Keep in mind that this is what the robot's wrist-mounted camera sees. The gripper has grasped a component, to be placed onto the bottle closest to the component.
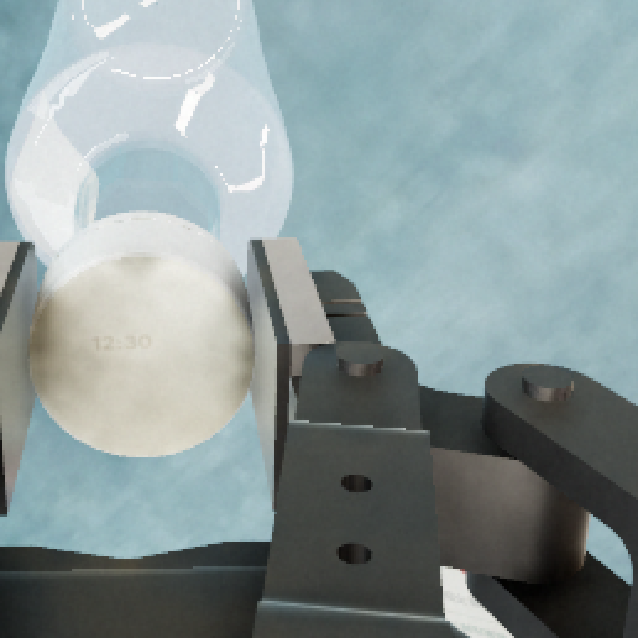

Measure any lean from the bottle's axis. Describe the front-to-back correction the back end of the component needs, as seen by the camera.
Leaning away from the camera

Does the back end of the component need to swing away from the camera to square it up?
Yes

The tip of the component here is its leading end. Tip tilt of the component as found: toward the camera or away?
As found, the tip is tilted 5.5° away from the camera.
